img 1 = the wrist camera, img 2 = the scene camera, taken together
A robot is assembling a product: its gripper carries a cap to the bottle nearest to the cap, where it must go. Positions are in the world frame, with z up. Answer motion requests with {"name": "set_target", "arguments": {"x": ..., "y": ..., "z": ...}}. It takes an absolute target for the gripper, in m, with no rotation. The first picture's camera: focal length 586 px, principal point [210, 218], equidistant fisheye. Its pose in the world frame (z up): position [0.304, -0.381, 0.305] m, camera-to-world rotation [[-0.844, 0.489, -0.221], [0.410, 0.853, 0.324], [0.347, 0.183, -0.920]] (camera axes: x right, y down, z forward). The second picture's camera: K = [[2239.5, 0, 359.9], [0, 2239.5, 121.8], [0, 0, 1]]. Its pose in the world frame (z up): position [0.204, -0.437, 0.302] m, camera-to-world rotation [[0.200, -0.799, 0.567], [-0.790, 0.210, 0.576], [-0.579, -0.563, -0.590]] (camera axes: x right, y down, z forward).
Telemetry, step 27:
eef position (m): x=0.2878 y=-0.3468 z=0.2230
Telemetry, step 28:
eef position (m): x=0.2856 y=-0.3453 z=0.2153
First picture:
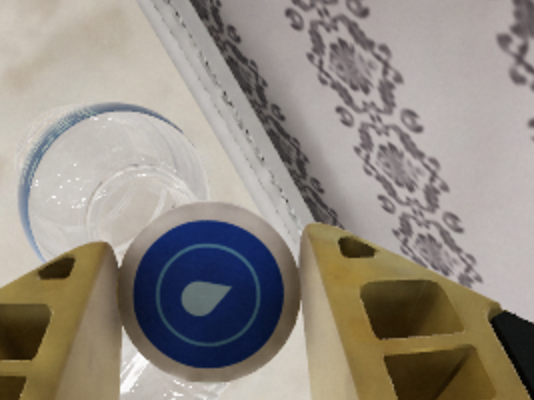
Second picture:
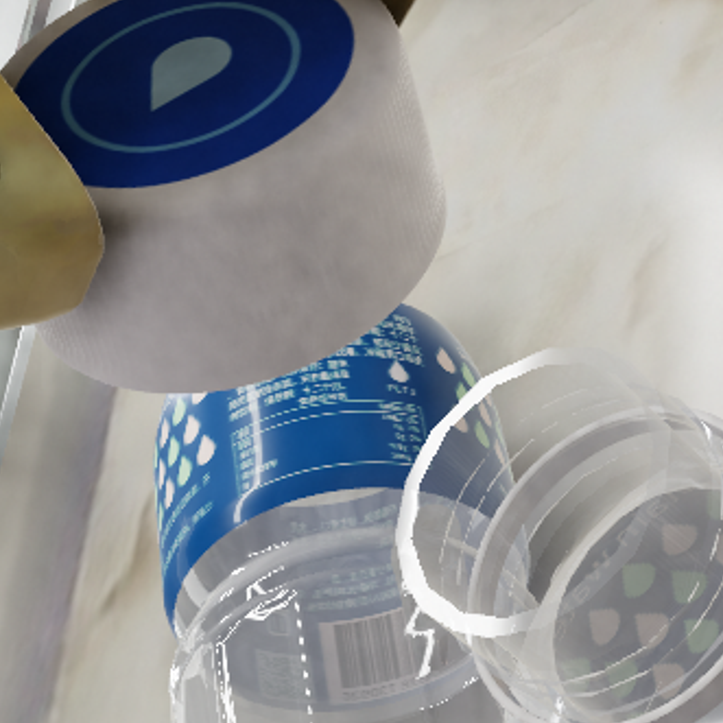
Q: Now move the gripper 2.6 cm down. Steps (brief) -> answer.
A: Now at x=0.2856 y=-0.3453 z=0.2153
Move by x=0.0000 y=0.0000 z=-0.0260
x: 0.2856 + 0.0000 = 0.2856
y: -0.3453 + 0.0000 = -0.3453
z: 0.2153 - 0.0260 = 0.1893
So: {"name": "set_target", "arguments": {"x": 0.2856, "y": -0.3453, "z": 0.1893}}

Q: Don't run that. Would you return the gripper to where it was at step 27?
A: {"name": "set_target", "arguments": {"x": 0.2878, "y": -0.3468, "z": 0.2230}}
